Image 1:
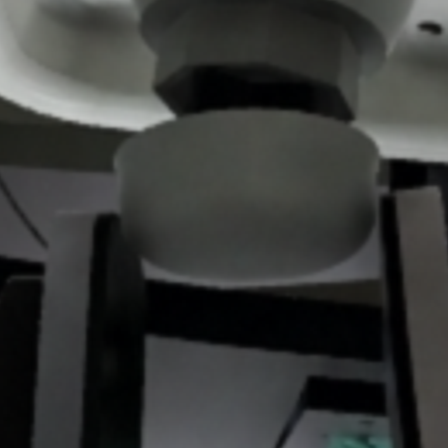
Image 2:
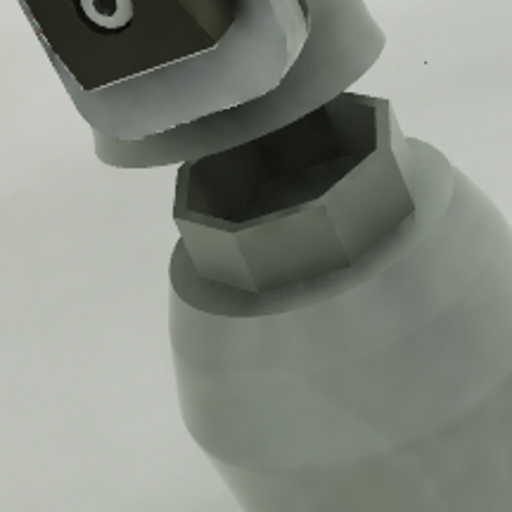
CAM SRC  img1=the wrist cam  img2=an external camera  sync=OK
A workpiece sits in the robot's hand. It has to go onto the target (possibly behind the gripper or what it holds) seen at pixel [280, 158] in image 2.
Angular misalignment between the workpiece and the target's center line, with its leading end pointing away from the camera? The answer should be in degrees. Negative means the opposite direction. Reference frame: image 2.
-9

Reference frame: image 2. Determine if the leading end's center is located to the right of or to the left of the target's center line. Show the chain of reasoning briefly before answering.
Leading end at (237, 92), target at (280, 158)
Gap along the axis ≈ 8.1 mm
Pushed straight on, it lands at (266, 159)
Its miss has a component of 13.1 px to the left
Scale that way ≈ 10.34 px/mm
Offset = 13.1 / 10.34 = 1.3 mm
So: Left

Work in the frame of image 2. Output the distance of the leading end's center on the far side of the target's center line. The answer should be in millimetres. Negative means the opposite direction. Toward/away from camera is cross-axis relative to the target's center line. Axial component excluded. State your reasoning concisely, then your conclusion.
Image 2: leading end at (237, 92), target at (280, 158)
Image 1: leading end at (247, 165), target at (254, 104)
Let g be the gap along the axis, d the offset away from image 2's camera, and s the offset to the right in image 2
s ≈ -1.3 mm
In image 2 it looks 7.5 mm out along the axis: 0.88 g + 0.47 d = 7.5
In image 1 it looks 0.1 mm across the axis (right is positive): 0.84 d + 0.54 s = 0.1
Solving: g = 8.0 mm, d = 1.0 mm
So: 1.0

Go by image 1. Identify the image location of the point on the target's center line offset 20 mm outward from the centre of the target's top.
(232, 270)

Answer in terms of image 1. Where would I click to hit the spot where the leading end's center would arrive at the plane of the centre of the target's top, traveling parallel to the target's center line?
(255, 99)

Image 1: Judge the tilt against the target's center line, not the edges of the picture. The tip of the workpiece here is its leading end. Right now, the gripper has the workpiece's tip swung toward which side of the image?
Left
